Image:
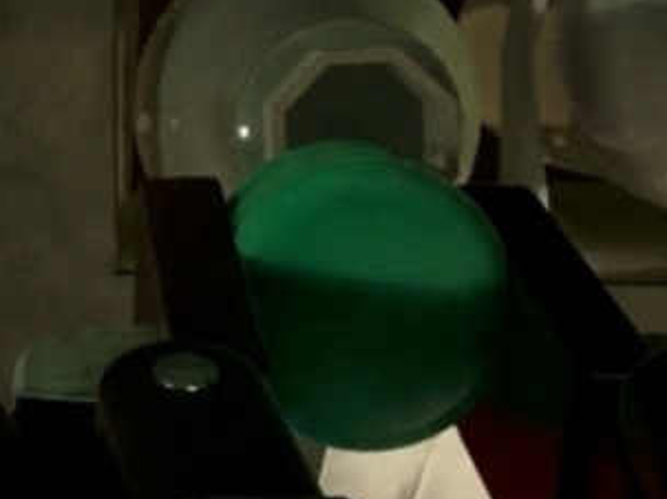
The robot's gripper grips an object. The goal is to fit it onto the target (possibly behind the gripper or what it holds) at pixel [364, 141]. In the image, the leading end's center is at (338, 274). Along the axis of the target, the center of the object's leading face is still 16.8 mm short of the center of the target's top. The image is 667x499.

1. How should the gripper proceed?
Swing the object's rear end 4 degrees left and 3 degrees up in the image, pivoting on its leading end. Move the object 4.6 mm right and 11.4 mm up in the image. Then guide it straight on.
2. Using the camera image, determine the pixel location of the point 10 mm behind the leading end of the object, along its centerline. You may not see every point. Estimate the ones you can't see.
(358, 295)
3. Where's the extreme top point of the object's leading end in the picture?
(339, 139)
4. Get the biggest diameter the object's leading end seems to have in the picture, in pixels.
272
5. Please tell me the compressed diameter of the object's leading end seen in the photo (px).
266
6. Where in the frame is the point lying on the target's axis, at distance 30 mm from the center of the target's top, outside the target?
(410, 164)
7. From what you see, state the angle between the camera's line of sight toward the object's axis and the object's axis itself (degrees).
15
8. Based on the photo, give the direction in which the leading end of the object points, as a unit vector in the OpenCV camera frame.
[-0.01, -0.06, 1.00]
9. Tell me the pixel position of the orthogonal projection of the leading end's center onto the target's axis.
(388, 153)
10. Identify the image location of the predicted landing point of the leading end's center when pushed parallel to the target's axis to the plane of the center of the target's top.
(319, 251)
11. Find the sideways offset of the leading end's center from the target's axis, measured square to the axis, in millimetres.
12.3
